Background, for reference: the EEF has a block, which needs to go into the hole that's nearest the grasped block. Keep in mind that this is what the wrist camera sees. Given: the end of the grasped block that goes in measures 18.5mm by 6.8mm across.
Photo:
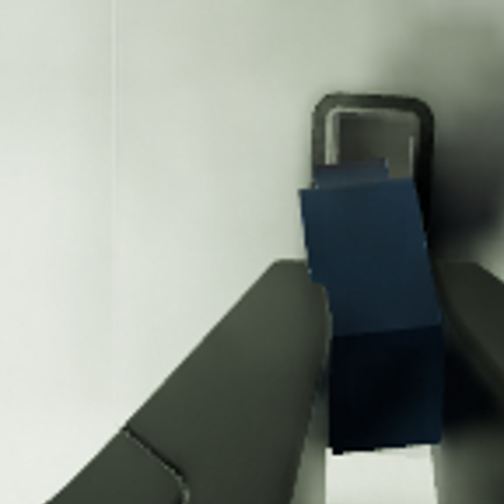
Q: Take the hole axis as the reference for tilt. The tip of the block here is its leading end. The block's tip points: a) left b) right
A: a
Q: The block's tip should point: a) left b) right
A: b
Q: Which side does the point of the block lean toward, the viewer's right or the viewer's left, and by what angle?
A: The viewer's left, 7°
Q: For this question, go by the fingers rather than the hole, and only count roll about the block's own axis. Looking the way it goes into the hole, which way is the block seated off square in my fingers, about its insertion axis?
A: Counterclockwise
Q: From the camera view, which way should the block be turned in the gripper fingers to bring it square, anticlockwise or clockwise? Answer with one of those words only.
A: clockwise
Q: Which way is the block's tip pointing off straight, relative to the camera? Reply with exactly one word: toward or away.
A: away
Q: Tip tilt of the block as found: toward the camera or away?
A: As found, the tip is tilted 2° away from the camera.
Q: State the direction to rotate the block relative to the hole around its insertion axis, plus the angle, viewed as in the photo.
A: clockwise, 8°
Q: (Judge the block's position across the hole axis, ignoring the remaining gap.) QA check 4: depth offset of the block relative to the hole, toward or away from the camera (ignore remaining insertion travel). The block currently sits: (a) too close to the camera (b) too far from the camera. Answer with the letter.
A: b
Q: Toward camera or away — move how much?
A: 4 mm toward the camera.
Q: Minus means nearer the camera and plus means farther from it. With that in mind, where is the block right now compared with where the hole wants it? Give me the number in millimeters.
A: +4 mm
